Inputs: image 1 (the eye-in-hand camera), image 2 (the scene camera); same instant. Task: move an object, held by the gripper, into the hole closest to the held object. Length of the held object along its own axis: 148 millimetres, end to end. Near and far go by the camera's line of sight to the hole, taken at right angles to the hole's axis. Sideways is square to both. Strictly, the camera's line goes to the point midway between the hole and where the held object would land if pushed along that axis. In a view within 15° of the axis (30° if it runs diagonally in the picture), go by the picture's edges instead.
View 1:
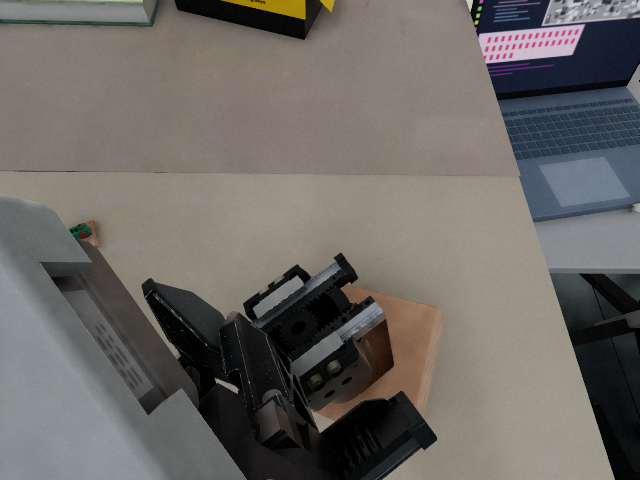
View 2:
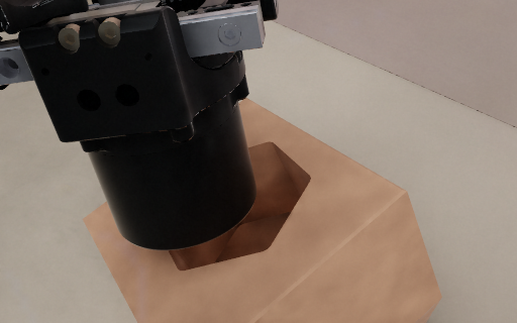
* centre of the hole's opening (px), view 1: (350, 346)
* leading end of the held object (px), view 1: (336, 363)
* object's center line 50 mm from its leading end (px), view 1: (310, 339)
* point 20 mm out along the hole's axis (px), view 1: (340, 345)
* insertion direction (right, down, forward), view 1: [0.39, 0.29, 0.87]
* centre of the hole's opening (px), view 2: (229, 200)
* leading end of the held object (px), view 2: (188, 205)
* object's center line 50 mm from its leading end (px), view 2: (147, 71)
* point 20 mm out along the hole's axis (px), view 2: (203, 160)
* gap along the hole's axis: 6.2 mm
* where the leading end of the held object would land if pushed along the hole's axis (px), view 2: (196, 217)
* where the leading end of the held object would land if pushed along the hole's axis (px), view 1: (340, 363)
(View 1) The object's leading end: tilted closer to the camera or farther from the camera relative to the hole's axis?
farther
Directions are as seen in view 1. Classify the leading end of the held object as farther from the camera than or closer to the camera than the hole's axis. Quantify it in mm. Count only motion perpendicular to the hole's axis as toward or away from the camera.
farther, 7.5 mm
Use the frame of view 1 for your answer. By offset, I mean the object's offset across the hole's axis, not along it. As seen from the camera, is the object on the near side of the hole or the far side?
far
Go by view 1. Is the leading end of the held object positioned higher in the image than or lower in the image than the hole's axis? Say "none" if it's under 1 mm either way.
lower
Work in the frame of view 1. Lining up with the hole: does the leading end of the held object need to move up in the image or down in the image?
up
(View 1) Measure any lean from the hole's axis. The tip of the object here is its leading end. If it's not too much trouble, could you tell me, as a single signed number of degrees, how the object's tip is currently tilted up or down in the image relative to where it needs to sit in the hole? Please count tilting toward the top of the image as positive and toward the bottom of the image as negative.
-15°
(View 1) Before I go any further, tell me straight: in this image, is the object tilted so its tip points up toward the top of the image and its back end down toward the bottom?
No
